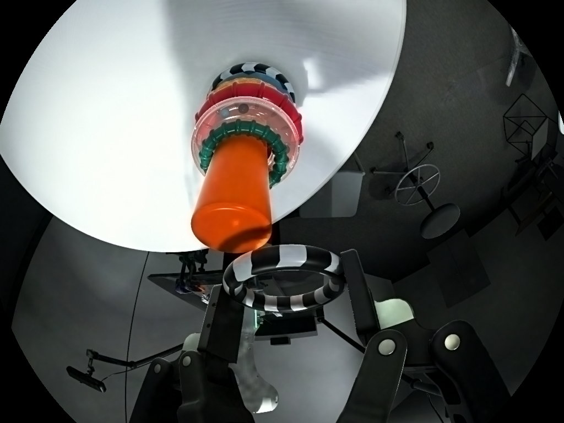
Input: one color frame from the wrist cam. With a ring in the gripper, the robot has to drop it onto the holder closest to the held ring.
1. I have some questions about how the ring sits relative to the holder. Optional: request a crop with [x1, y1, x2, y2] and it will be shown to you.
[120, 130, 390, 400]
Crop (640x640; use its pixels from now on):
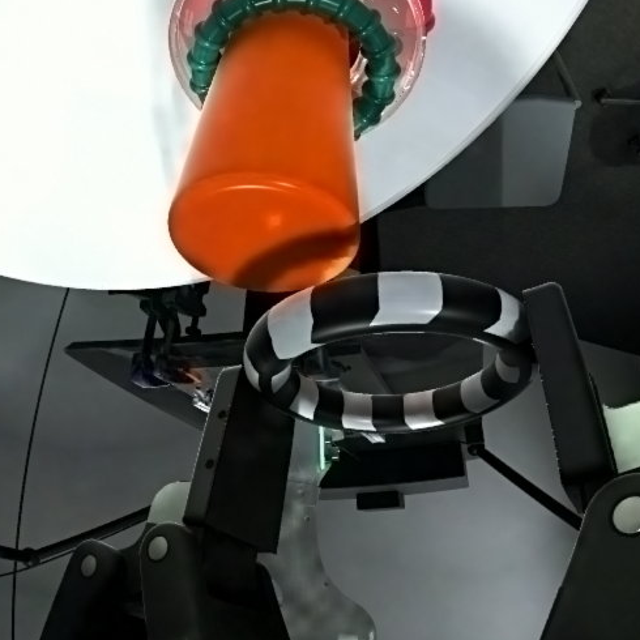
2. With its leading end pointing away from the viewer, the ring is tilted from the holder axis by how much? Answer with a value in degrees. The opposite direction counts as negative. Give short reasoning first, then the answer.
If it were straight, the ring would be seen about 67° from end-on
It's seen about 62° from end-on
Its tail end leans 67 - 62 = 5° toward the viewer, so its leading end points away from the viewer
So: 5
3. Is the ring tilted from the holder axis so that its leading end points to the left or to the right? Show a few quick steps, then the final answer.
Leading end at [392, 348]
10 mm back along its center line: [394, 392]
If it were straight, that would be at [396, 393]
The difference has a component of 1.7 px to the left
At about 5.02 px/mm, that's 1.7 / 5.02 = 0.3 mm
Its tail end leans asin(0.3 / 10) = 2° that way, so its leading end points to the right
So: Right
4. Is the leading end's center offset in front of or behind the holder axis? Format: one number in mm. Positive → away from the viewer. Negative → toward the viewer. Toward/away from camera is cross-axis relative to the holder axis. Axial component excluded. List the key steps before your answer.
Leading end at [392, 348], holder at [261, 249]
Gap along the axis ≈ 16.6 mm
Pushed straight on, it lands at [386, 280]
Its miss has a component of 30.3 px away from the viewer
Scale that way ≈ 2.53 px/mm
Offset = 30.3 / 2.53 = 12.0 mm
So: 12.0
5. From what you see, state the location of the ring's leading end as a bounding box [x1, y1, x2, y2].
[254, 264, 528, 399]
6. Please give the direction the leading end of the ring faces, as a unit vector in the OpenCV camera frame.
[-0.04, -0.69, 0.72]
